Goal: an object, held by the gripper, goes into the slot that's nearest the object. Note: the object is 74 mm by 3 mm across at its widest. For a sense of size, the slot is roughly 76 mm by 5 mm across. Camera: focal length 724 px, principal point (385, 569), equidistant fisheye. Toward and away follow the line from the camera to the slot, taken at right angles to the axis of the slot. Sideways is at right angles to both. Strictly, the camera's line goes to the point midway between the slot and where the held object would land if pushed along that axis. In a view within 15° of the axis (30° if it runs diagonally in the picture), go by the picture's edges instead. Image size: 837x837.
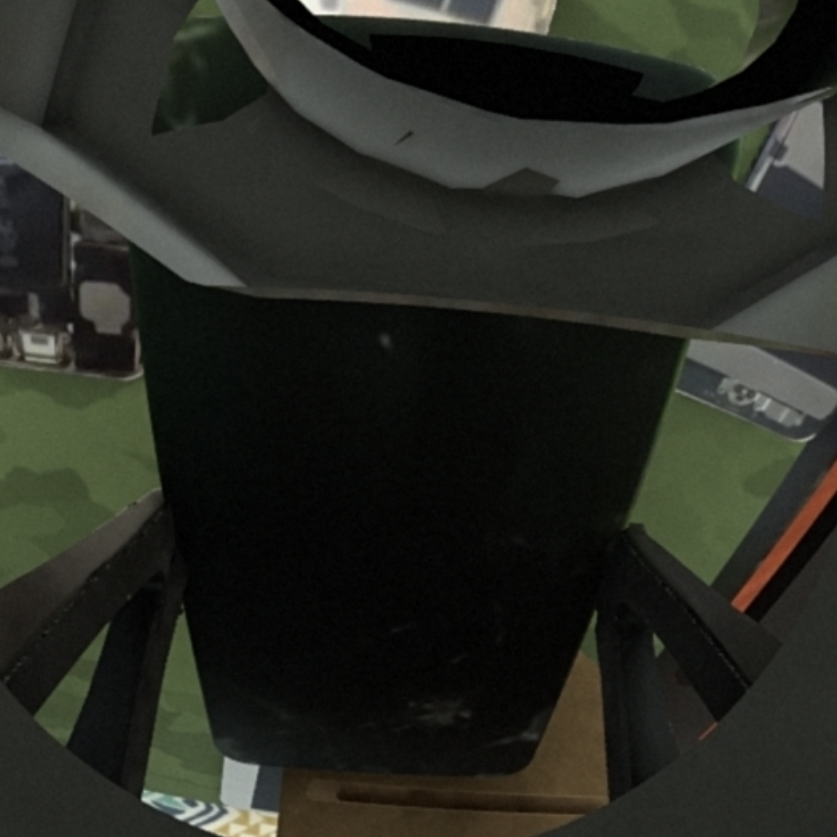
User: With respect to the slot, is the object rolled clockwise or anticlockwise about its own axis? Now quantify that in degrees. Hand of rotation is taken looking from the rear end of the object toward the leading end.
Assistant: 0 degrees
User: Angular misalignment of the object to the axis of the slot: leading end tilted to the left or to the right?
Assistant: Right
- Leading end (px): (371, 769)
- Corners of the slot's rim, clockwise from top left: (337, 782), (630, 798), (633, 815), (336, 800)
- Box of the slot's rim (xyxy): [336, 782, 633, 815]
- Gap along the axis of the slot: 2.8 mm
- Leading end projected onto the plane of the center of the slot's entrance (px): (370, 775)
